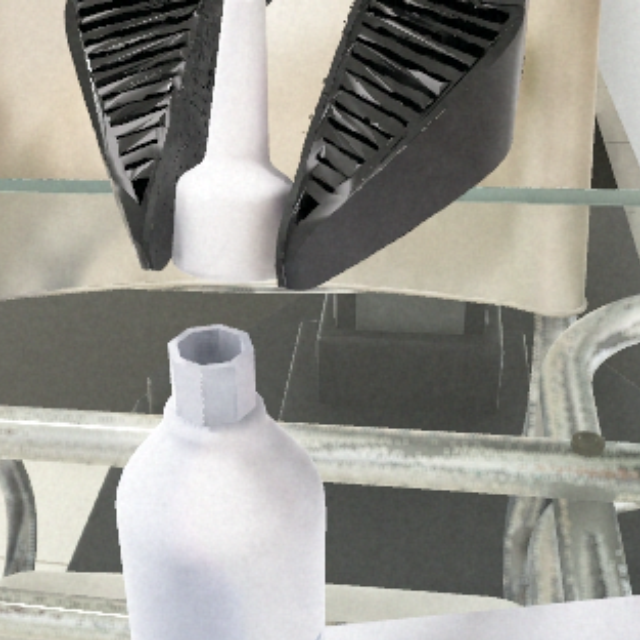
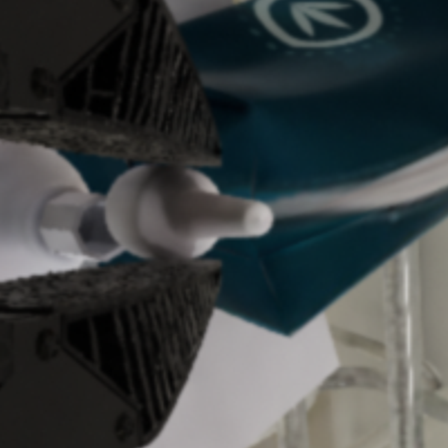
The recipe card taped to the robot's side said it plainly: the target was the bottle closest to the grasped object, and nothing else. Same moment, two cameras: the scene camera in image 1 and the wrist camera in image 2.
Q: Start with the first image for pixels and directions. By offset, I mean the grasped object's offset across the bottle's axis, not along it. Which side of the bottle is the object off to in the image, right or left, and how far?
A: Right, 4.2 mm
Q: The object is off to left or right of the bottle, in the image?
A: Right
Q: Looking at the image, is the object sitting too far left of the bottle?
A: No
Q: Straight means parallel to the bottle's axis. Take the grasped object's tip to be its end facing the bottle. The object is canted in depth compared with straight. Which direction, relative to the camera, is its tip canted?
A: Toward the camera
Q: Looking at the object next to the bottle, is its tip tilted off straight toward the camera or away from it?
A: Its tip is tilted off toward the camera.
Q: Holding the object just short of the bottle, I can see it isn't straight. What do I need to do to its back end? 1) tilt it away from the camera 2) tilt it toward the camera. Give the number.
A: 2
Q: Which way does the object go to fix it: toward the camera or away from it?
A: Away from the camera, 1.4 mm.
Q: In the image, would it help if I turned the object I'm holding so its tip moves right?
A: Yes
